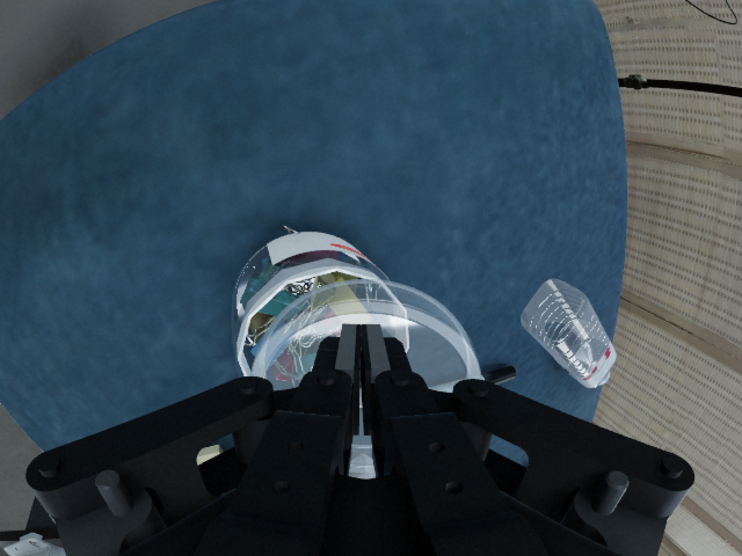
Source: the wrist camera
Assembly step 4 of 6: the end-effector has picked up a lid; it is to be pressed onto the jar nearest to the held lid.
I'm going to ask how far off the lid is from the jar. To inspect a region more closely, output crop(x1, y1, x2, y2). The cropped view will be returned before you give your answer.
crop(170, 116, 610, 556)
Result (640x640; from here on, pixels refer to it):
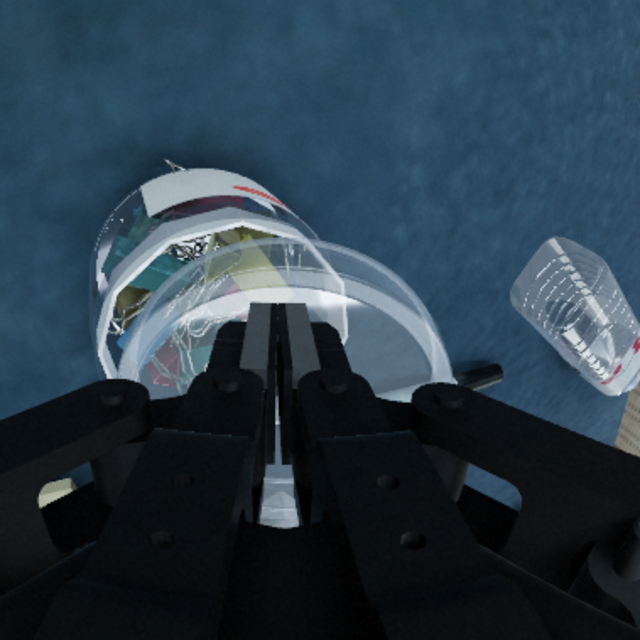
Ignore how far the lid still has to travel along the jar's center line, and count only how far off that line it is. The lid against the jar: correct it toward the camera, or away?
toward the camera
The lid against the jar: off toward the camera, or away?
away
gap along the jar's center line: 23.6 mm
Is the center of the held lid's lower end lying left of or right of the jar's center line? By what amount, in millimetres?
right, 10.4 mm
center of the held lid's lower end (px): [284, 382]
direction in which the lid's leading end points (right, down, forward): [-0.01, -0.36, 0.93]
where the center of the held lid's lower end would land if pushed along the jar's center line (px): [262, 343]
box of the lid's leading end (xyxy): [131, 236, 439, 482]
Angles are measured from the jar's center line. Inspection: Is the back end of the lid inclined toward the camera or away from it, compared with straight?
The back end is inclined 8° toward the camera.
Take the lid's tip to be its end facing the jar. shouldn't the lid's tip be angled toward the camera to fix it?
yes
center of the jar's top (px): [230, 346]
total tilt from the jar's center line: 20°
